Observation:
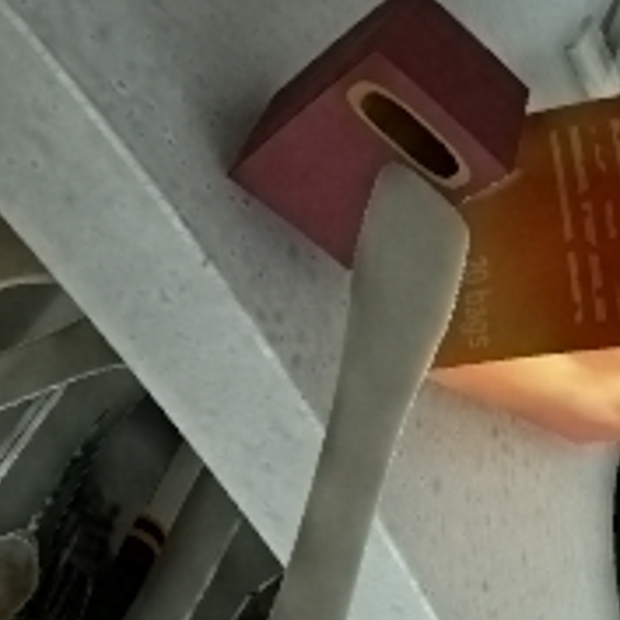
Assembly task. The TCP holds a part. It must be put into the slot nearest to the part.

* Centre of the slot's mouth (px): [410, 135]
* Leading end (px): [427, 196]
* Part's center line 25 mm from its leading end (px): [408, 269]
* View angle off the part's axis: 33°
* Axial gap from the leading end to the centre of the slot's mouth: 0.009 m
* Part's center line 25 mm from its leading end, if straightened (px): [402, 274]
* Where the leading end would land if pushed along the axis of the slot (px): [435, 172]
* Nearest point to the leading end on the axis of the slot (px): [401, 158]

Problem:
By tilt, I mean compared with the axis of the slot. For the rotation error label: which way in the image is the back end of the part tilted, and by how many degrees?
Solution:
Right, 2°

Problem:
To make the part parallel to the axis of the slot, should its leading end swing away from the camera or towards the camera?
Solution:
Towards

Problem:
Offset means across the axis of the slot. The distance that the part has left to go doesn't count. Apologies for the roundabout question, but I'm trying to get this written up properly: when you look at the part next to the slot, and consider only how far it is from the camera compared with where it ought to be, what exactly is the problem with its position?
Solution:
It's too far from the camera
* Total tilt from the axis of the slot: 4°
